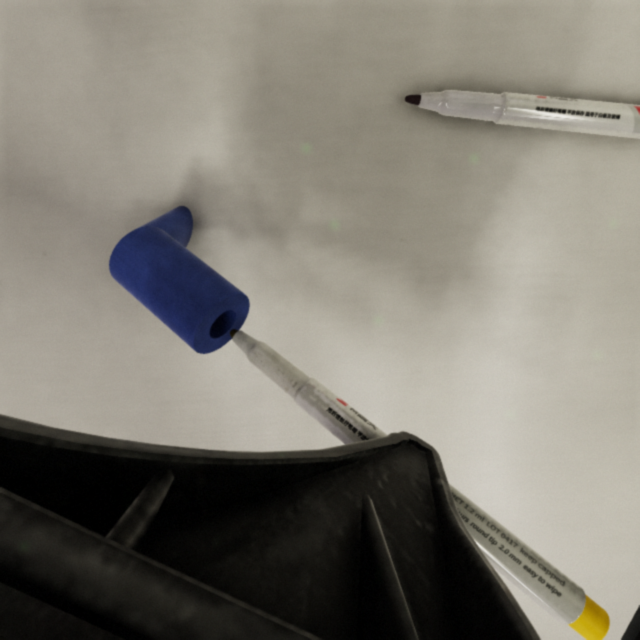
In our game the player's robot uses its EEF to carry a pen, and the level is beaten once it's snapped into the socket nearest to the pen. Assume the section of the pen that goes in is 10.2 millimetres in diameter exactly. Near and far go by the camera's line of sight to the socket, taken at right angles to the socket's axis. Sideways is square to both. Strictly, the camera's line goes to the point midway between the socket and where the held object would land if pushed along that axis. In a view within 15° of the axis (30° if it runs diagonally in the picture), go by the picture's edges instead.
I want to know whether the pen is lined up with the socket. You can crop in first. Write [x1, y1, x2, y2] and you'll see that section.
[190, 280, 330, 420]
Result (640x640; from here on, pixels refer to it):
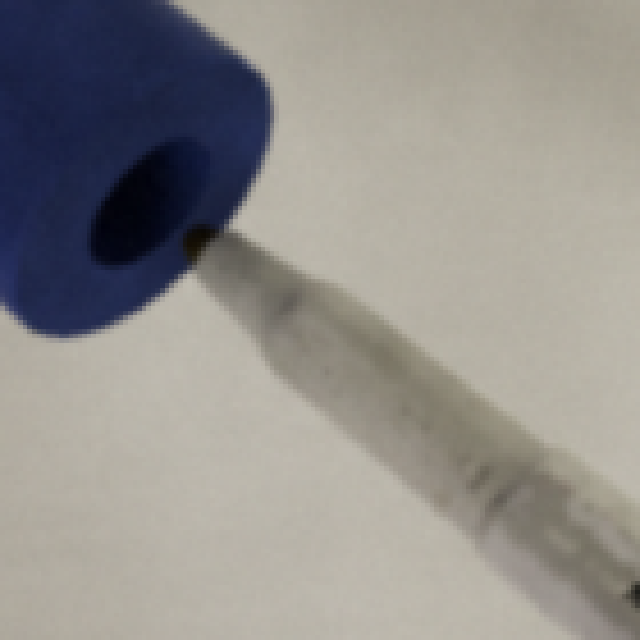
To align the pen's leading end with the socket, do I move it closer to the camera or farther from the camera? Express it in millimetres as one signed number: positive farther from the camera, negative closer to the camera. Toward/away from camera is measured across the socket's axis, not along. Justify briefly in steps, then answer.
Leading end at (188, 233), socket at (151, 202)
Gap along the axis ≈ 1.0 mm
Pushed straight in, it lands at (179, 225)
Its miss has a component of 36.3 px farther from the camera
Scale that way ≈ 6.49 px/mm
Offset = 36.3 / 6.49 = 5.6 mm
Final answer: -5.6
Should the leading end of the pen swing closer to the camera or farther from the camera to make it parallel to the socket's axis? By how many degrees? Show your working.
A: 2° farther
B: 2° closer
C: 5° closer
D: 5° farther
Leading end at (188, 233)
30 mm back along its center line: (503, 486)
If it were straight, that would be at (493, 486)
The difference has a component of 9.3 px farther from the camera
At about 3.57 px/mm, that's 9.3 / 3.57 = 2.6 mm
Its back end leans asin(2.6 / 30) = 5° that way, so its leading end points closer to the camera
Final answer: D
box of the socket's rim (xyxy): [89, 137, 211, 267]
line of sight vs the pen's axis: 68°
